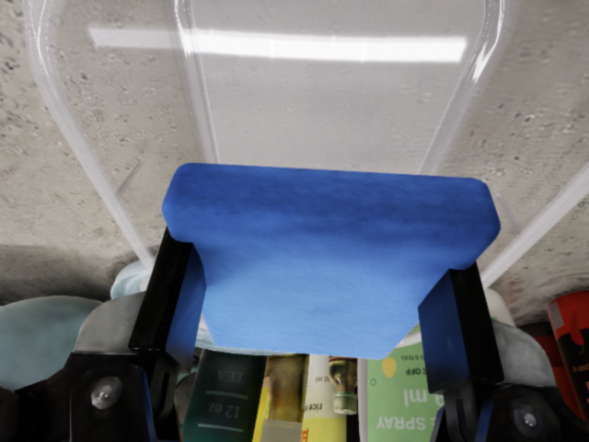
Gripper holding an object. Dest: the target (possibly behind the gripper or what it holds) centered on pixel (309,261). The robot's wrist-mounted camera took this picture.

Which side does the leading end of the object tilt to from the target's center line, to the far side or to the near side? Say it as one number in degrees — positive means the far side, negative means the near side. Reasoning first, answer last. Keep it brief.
If it were straight, the object would be seen about 60° from end-on
It's seen about 59° from end-on
Its rear end leans 60 - 59 = 1° to the near side, so its leading end points to the far side
Answer: 1
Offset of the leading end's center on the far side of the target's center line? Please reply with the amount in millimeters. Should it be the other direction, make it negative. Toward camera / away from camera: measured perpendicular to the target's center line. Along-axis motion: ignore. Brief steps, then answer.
Leading end at (310, 262), target at (309, 261)
Gap along the axis ≈ 3.8 mm
Pushed straight in, it lands at (311, 252)
Its miss has a component of 9.4 px to the near side
Scale that way ≈ 1.52 px/mm
Offset = 9.4 / 1.52 = 6.2 mm
Answer: -6.2
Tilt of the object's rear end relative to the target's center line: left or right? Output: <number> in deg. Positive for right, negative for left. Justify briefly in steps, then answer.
Leading end at (310, 262)
10 mm back along its center line: (308, 290)
If it were straight, that would be at (307, 290)
The difference has a component of 0.5 px right
At about 3.26 px/mm, that's 0.5 / 3.26 = 0.2 mm
Its rear end leans asin(0.2 / 10) = 1° that way, so its leading end points left
Answer: 1
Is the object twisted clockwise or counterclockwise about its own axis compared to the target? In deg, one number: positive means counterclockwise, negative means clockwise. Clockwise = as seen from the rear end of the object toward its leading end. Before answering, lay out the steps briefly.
Across its leading end, its midline runs from (206, 251) to (414, 273)
Matched to the target, that would run from (206, 252) to (415, 272)
So it's rolled about 1° clockwise
Answer: -1
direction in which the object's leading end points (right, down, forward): [0.08, -0.79, 0.61]
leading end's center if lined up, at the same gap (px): (308, 271)
